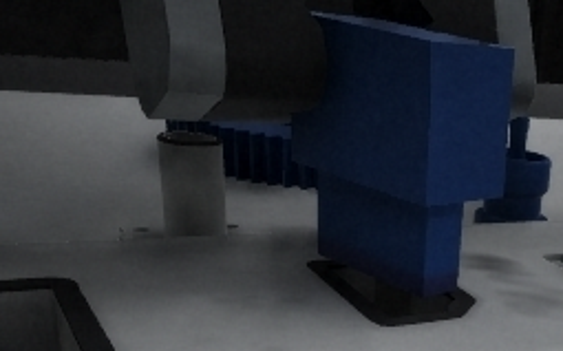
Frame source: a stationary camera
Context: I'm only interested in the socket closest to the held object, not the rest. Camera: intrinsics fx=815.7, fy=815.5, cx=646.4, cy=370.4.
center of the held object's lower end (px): (394, 270)
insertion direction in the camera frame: [-0.15, 0.90, 0.40]
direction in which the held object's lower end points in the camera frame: [-0.16, 0.90, 0.40]
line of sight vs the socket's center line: 71 deg
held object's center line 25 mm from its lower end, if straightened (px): (401, 47)
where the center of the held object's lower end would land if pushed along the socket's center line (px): (394, 287)
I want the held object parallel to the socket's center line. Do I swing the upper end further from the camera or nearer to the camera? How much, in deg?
0 deg
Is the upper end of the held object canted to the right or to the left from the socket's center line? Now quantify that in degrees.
0 deg
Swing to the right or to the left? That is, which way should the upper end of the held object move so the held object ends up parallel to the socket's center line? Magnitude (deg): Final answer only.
0 deg
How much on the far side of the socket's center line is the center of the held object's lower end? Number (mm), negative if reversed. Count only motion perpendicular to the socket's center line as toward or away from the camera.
-1
